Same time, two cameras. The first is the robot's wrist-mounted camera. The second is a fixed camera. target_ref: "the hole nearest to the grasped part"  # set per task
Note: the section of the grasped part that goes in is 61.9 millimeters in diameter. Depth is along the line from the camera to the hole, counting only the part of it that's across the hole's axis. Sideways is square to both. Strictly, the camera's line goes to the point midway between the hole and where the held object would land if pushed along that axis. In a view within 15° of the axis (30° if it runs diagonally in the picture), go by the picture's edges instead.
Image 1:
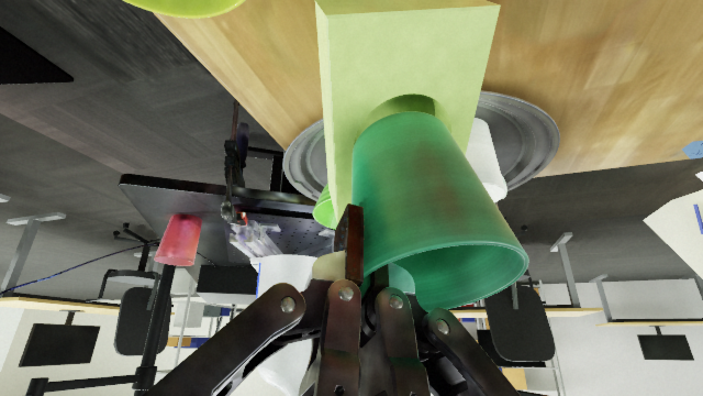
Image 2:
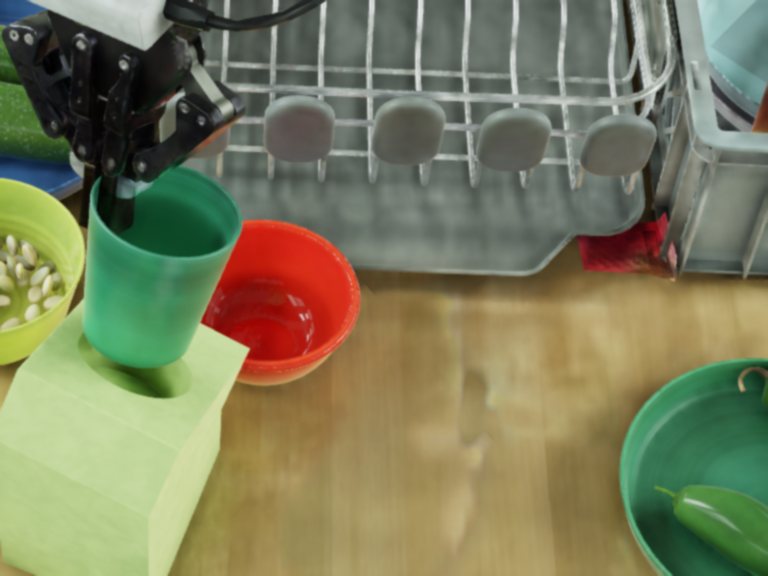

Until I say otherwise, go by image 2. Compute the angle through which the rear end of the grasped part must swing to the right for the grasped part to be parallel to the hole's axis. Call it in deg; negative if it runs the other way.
7

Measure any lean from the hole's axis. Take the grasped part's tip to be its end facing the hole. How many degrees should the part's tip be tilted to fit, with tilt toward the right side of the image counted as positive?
-7°

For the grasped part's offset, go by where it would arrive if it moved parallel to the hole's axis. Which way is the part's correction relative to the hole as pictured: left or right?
Right

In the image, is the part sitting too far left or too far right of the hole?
Left

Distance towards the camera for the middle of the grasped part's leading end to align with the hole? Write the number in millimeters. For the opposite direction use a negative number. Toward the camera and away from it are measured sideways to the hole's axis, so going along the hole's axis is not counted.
5.4

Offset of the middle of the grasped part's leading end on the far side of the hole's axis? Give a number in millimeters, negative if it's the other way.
5.4

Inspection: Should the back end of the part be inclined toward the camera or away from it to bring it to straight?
The back end should be inclined 14° away from the camera.

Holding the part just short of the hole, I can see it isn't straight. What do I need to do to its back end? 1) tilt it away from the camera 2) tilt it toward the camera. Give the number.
1

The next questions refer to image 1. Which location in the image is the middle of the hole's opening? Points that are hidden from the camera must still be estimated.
(403, 143)

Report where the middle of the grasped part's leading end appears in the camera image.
(400, 148)

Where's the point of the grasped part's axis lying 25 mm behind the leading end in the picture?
(409, 182)

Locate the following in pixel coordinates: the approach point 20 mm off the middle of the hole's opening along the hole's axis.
(414, 160)

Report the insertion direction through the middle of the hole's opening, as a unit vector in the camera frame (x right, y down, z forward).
[-0.20, -0.62, 0.76]

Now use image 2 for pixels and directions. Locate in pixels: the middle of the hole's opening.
(135, 361)

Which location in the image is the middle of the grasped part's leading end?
(136, 332)

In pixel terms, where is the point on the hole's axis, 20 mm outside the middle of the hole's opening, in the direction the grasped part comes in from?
(149, 330)

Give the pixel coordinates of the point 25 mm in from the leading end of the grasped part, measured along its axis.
(145, 296)

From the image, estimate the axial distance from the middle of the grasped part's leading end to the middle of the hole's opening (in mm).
12.6 mm

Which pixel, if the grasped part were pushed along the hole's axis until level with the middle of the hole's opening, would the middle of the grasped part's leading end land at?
(127, 352)

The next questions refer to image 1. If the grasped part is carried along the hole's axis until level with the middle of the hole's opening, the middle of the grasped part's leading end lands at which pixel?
(393, 138)

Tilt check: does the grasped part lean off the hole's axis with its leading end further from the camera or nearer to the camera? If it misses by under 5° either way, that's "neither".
nearer

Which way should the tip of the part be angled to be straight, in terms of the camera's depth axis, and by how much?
Away from the camera, 10°
